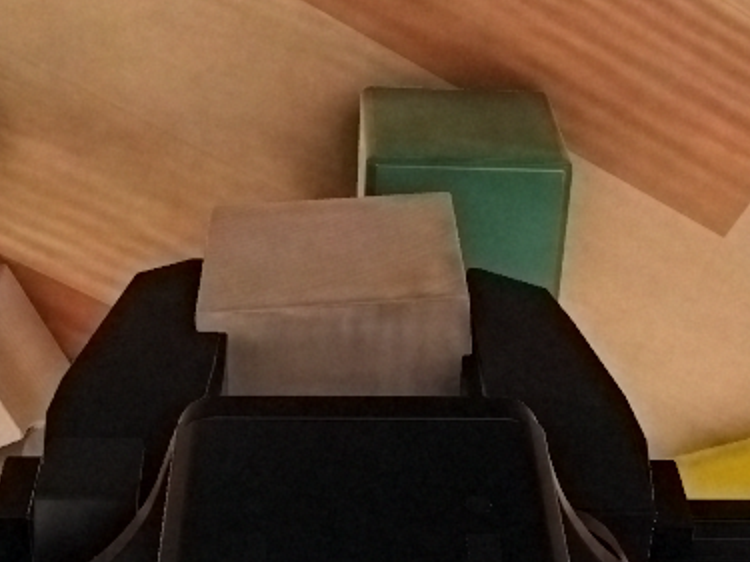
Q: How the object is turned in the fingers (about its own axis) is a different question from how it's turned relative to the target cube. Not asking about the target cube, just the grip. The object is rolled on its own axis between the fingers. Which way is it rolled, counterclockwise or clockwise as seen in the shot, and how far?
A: Counterclockwise, 5°
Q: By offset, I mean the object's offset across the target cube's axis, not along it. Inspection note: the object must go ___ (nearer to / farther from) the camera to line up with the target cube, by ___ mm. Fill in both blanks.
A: Farther from, 4.7 mm
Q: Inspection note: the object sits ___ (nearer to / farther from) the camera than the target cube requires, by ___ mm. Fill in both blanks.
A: Nearer to, 4.7 mm
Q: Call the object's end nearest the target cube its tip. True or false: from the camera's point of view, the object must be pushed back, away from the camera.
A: True
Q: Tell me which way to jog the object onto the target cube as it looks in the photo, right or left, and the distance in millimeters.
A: Right, 17.3 millimeters
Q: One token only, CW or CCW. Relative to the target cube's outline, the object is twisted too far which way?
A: CCW
